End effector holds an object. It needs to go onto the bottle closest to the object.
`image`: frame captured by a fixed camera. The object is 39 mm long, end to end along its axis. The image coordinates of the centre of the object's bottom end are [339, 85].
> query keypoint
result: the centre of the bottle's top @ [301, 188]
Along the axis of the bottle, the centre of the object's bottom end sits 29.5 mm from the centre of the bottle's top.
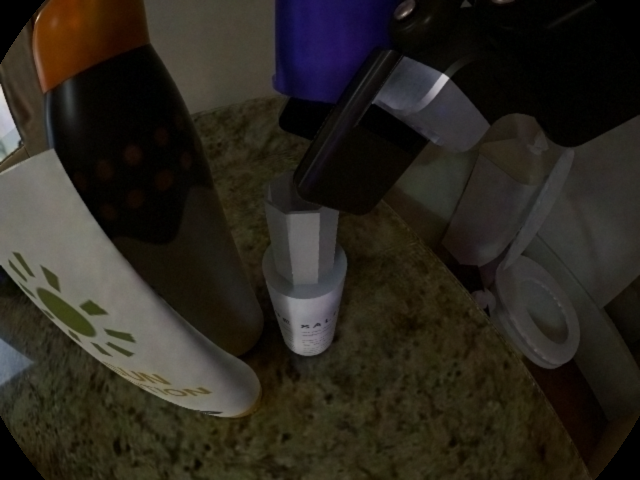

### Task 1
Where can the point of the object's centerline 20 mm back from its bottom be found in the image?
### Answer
[344, 13]
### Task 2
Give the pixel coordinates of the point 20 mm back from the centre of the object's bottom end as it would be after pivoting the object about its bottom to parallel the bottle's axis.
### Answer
[343, 13]
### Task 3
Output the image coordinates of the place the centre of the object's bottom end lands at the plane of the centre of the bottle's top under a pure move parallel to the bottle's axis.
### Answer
[333, 174]
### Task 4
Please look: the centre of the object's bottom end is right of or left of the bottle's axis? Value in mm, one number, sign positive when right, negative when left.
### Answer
10.0
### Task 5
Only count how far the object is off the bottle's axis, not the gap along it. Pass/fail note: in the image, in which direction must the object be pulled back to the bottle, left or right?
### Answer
Left
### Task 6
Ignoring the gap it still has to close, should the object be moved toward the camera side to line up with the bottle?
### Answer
Yes
